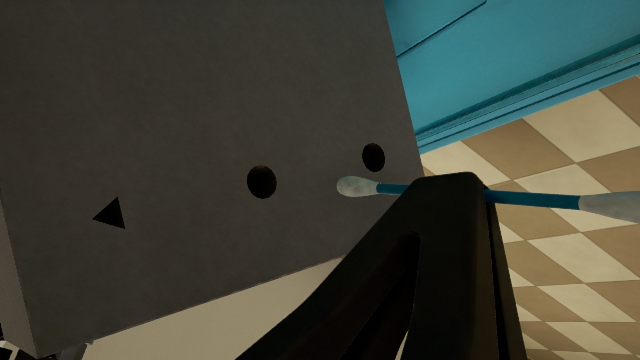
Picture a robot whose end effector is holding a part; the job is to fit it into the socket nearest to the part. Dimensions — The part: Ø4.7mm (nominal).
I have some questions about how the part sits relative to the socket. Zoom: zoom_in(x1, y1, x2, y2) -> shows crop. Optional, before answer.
zoom_in(150, 50, 430, 330)
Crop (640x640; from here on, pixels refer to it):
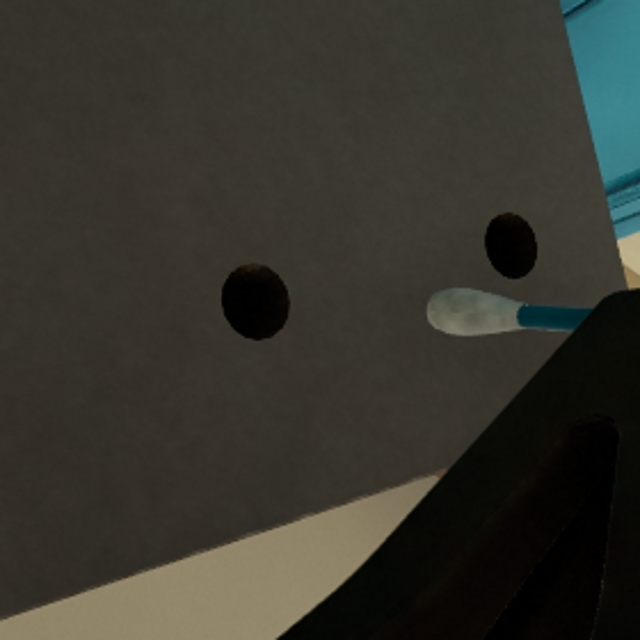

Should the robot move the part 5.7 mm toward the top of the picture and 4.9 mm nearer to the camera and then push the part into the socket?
Not yet. Swing the part's rear end 10.2 degrees toward the top of the picture, pivoting on its leading end. Then make that move, and guide it straight in.
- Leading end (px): [433, 309]
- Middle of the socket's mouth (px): [256, 301]
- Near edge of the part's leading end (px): [418, 313]
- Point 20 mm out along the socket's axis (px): [347, 275]
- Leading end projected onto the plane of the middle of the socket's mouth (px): [302, 339]
